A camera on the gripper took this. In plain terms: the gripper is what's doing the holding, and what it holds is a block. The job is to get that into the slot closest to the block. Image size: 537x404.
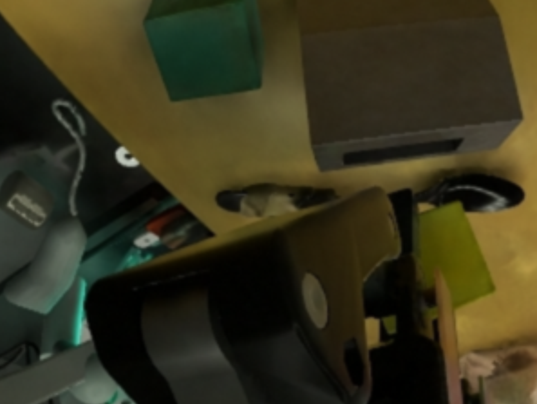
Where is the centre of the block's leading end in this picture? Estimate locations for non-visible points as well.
[406, 219]

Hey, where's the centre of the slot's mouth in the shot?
[402, 152]

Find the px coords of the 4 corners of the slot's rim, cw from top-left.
[341, 153], [465, 137], [456, 150], [342, 165]

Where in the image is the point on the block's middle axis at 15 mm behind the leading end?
[425, 268]

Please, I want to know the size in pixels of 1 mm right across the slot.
3.5

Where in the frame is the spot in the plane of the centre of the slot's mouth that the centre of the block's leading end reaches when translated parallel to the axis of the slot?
[396, 155]

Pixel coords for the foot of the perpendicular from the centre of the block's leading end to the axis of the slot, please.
[412, 216]

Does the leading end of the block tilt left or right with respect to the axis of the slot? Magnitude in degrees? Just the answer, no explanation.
left, 12°

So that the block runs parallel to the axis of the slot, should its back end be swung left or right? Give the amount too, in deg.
left, 12°

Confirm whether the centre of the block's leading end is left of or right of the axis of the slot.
left

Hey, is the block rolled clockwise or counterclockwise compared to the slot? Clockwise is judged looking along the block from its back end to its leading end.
counterclockwise

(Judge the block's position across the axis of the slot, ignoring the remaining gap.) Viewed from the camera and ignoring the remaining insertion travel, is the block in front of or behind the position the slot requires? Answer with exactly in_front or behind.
behind

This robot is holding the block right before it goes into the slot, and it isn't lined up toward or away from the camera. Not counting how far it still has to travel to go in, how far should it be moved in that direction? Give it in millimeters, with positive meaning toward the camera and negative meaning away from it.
+3.3 mm
